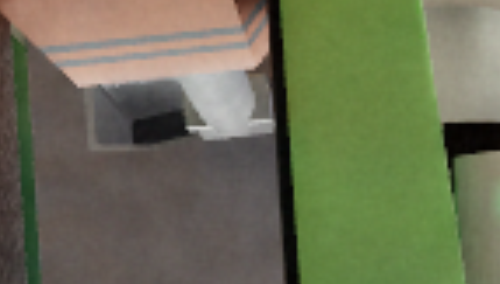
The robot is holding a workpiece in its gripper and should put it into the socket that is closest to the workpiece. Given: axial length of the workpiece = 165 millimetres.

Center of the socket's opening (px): [146, 105]
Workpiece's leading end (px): [239, 128]
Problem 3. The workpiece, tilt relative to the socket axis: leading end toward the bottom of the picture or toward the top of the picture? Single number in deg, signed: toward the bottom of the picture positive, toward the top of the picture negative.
-5.0
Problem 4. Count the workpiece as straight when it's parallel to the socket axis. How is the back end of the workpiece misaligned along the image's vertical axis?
Tilted down
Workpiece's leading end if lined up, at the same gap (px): [145, 104]
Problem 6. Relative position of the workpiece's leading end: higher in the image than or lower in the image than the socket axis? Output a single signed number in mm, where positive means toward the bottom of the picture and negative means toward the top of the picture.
3.1
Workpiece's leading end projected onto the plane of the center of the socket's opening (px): [240, 129]
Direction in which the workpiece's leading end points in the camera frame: [0.02, 0.20, 0.98]
